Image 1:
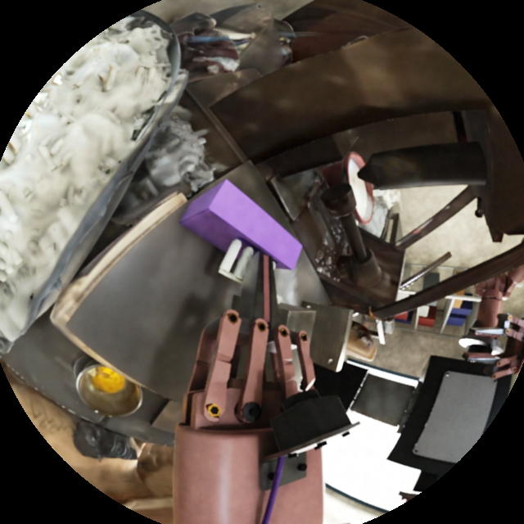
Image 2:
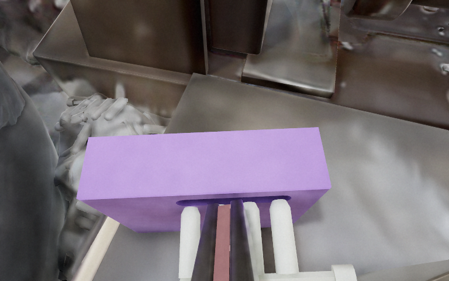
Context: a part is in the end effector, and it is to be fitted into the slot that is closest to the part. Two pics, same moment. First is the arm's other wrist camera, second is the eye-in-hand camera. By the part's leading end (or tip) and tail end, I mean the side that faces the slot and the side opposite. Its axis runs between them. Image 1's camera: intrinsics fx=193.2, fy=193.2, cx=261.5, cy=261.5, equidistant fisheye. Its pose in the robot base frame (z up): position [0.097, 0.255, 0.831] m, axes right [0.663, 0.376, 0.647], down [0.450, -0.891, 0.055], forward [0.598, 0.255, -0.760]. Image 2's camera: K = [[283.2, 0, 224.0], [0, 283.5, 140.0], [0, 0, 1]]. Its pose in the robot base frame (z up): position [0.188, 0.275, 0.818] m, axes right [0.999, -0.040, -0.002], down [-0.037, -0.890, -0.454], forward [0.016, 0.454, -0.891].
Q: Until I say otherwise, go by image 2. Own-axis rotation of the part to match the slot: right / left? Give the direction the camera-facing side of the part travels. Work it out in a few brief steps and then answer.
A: Across its leading end, its midline runs from (183, 208) to (287, 200)
Matched to the slot, that would run from (180, 206) to (286, 202)
So it's rolled about 11° left
Answer: right
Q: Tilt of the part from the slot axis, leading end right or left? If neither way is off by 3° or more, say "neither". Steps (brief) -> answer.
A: Leading end at (233, 204)
10 mm back along its center line: (234, 228)
If it were straight, that would be at (235, 228)
The difference has a component of 0.3 px left
At about 2.38 px/mm, that's 0.3 / 2.38 = 0.1 mm
Its tail end leans asin(0.1 / 10) = 1° that way, so its leading end points right
Answer: neither
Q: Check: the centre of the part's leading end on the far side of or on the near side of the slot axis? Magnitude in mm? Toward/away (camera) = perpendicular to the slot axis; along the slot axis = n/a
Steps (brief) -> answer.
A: Image 2: leading end at (233, 204), slot at (233, 201)
Image 1: leading end at (255, 251), slot at (258, 251)
Let g be the gap along the axis, d the offset away from image 2's camera, and s the offset to the right in image 2
s ≈ 0.0 mm
In image 2 it looks 1.6 mm out along the axis: 0.97 g + 0.26 d = 1.6
In image 1 it looks -2.1 mm across the axis (right is positive): -0.55 d + 0.83 s = -2.1
Solving: g = 0.6 mm, d = 3.8 mm
Answer: 3.8 mm to the far side
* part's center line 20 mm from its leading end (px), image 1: (246, 271)
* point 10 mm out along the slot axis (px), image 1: (254, 261)
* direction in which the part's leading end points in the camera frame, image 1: [0.38, -0.89, 0.26]
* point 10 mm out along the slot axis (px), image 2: (234, 225)
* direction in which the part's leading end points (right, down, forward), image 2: [-0.03, -0.89, 0.45]
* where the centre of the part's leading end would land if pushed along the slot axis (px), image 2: (233, 203)
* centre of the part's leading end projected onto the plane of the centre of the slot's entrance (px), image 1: (256, 251)
